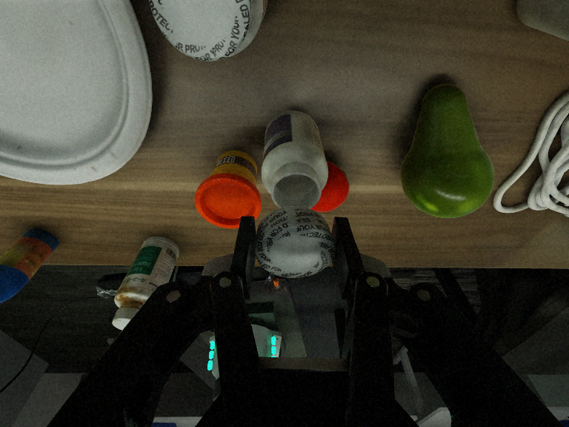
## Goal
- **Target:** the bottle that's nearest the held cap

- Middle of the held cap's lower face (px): (292, 231)
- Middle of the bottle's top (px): (296, 193)
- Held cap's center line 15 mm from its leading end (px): (293, 252)
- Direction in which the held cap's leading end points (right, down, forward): [-0.03, -0.64, 0.76]
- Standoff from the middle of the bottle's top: 31 mm
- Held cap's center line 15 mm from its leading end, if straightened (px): (293, 252)
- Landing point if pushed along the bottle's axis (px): (290, 196)
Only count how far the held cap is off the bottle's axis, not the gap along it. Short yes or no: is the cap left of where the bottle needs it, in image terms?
Yes
